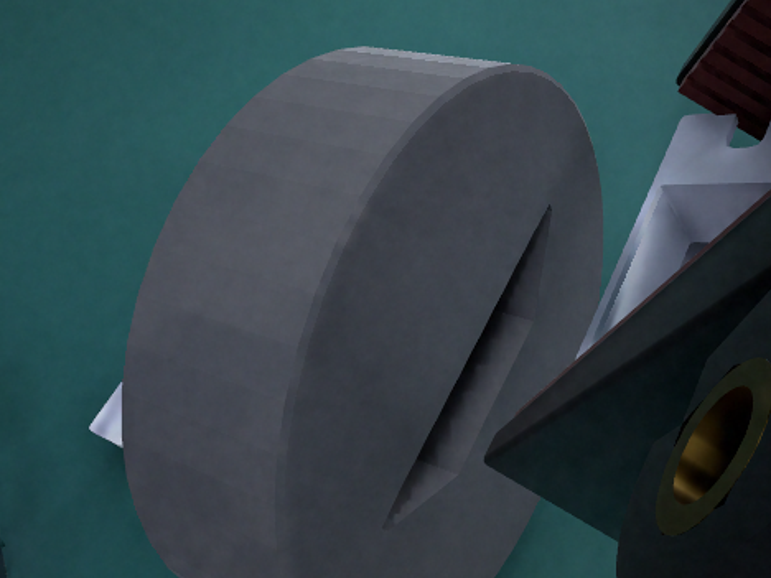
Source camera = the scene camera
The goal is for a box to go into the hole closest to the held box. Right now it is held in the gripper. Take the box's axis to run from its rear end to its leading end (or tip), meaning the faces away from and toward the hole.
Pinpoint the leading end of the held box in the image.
(631, 291)

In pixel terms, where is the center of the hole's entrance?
(485, 373)

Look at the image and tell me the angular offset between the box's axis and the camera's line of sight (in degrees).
63 degrees

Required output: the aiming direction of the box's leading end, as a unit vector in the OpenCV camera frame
[-0.79, -0.09, 0.61]

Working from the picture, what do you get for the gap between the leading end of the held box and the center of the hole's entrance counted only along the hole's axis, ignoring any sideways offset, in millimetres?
21.5 mm

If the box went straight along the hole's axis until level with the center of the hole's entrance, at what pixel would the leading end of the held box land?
(507, 262)

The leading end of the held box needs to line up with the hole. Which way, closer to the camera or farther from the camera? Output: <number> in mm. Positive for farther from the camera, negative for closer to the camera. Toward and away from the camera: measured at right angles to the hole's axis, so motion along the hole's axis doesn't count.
3.1

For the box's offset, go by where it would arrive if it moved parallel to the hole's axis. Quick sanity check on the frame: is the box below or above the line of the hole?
Above

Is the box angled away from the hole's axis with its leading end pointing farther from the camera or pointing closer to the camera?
farther

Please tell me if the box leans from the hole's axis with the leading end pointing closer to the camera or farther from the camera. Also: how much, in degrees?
farther, 11 degrees

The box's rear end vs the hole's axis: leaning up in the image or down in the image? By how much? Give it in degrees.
up, 6 degrees

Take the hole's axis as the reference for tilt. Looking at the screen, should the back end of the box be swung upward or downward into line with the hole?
downward
